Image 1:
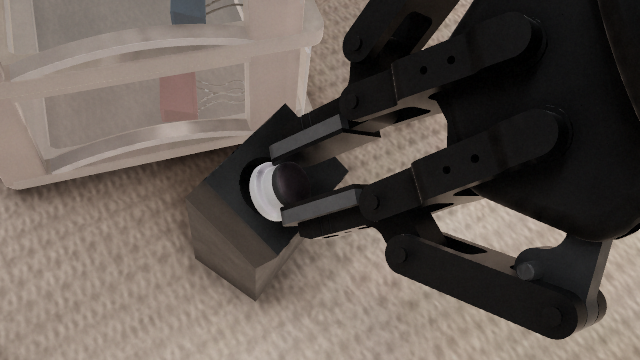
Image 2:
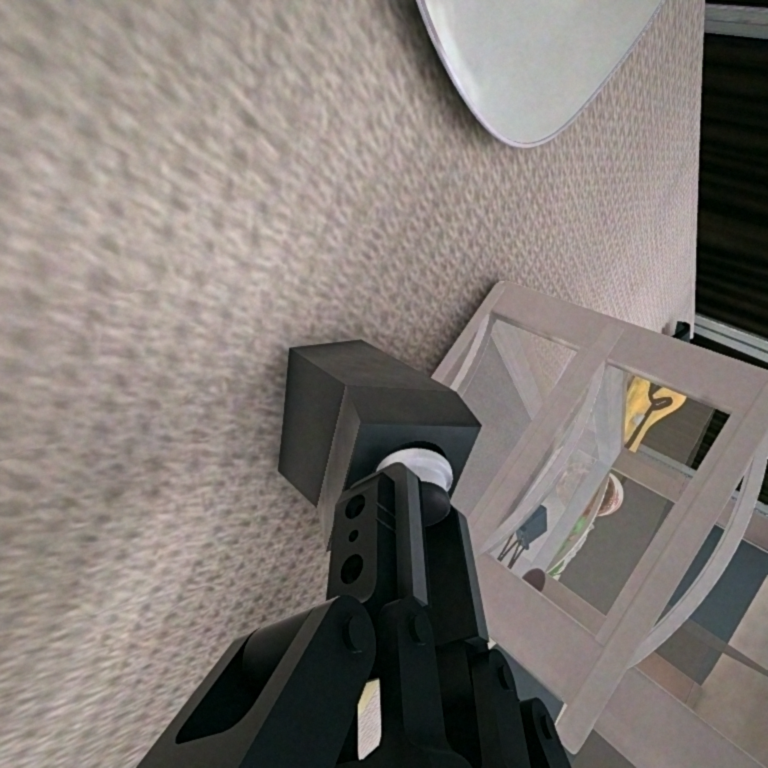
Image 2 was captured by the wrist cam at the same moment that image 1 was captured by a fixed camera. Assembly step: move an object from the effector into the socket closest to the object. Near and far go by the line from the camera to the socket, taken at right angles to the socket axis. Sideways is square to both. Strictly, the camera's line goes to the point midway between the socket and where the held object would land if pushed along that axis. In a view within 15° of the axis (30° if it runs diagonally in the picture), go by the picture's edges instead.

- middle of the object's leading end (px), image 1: (270, 192)
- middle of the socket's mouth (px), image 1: (269, 187)
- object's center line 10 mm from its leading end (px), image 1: (288, 186)
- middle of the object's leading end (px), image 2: (413, 472)
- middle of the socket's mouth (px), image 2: (409, 472)
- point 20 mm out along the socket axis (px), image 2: (432, 521)
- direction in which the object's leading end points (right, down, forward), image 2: [-0.02, -0.64, 0.77]
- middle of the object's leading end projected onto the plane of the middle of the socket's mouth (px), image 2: (408, 462)
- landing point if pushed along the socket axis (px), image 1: (265, 196)

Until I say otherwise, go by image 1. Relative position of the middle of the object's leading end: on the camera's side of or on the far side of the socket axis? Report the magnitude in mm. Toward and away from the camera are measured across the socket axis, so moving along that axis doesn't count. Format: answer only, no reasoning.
3.9 mm to the camera's side

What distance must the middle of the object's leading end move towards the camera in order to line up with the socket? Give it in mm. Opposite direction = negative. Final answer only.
-3.9

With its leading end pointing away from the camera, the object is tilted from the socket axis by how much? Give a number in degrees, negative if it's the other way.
-12

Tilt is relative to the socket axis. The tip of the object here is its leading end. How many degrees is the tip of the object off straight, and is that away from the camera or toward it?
12°, toward the camera

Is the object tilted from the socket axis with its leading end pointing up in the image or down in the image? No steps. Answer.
up
